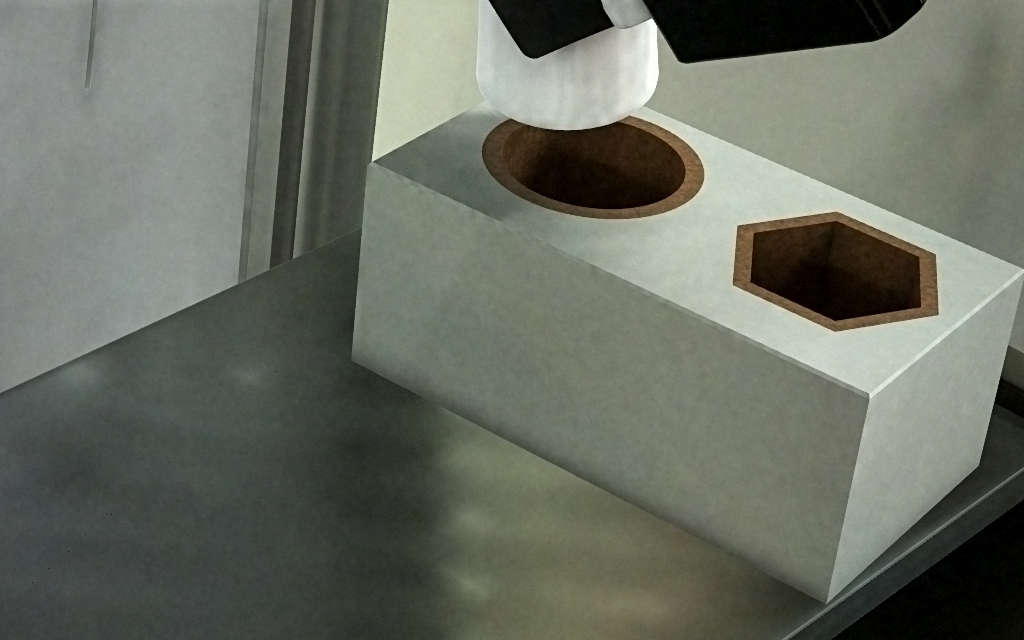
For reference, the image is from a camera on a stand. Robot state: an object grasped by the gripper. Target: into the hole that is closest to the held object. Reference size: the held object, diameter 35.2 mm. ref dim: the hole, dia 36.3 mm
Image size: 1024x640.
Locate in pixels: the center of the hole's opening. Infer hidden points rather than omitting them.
(593, 161)

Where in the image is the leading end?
(567, 84)

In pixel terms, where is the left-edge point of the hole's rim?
(501, 149)

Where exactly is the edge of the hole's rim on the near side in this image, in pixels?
(587, 207)

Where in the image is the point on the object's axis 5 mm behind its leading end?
(567, 62)

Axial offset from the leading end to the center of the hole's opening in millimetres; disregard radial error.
14 mm

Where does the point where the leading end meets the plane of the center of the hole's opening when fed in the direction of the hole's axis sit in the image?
(559, 146)

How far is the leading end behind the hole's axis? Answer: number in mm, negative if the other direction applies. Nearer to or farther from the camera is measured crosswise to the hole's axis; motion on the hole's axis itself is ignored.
+4

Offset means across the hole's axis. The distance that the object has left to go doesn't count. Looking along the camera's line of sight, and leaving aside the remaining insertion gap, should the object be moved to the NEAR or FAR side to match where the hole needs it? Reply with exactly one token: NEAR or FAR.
NEAR

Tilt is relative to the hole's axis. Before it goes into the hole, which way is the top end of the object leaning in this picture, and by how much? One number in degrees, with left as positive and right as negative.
6°

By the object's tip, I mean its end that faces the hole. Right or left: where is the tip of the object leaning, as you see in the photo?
right

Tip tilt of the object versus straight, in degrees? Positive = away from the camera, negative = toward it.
+6°

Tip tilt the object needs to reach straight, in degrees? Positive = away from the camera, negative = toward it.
-6°

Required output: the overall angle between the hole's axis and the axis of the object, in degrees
9°
